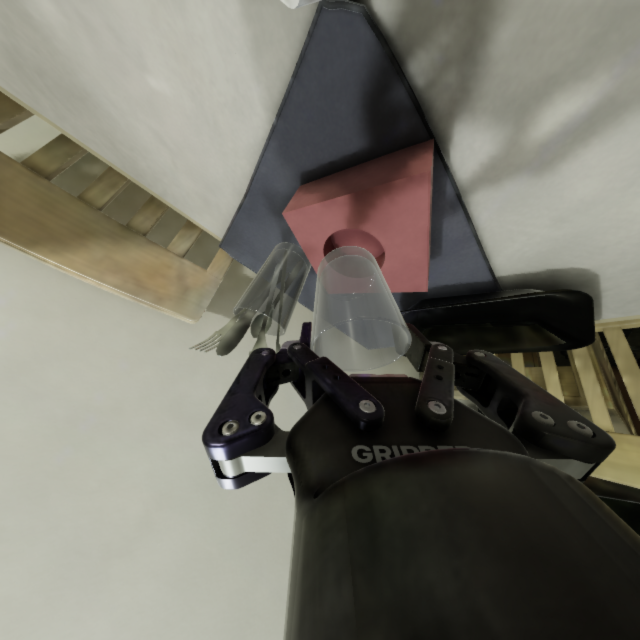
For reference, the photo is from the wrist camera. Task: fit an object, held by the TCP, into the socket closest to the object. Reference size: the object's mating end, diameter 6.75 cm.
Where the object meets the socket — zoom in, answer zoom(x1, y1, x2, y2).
zoom(220, 190, 430, 400)
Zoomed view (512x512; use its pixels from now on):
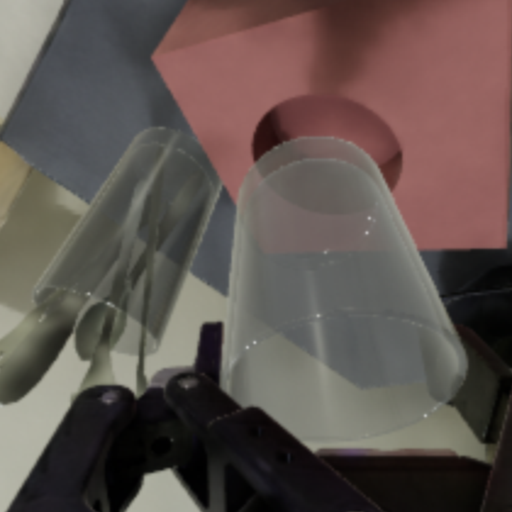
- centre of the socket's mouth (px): (323, 162)
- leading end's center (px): (309, 201)
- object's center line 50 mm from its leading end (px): (322, 281)
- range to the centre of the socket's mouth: 22.9 cm
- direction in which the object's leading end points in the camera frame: [-0.01, -0.76, 0.64]
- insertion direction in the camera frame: [0.30, -0.84, 0.44]
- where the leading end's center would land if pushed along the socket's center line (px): (319, 170)
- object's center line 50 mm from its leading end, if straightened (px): (279, 292)

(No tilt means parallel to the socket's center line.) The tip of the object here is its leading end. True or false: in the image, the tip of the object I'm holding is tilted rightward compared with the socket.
False

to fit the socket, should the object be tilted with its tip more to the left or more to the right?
right

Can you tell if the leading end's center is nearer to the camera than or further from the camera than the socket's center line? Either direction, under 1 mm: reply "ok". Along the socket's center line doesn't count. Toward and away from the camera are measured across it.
further

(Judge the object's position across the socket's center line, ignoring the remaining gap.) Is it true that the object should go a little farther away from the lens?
No

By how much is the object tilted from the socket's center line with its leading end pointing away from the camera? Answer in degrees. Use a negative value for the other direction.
14.6

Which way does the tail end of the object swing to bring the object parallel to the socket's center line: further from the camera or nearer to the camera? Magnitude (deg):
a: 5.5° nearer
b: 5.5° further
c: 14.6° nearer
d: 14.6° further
d
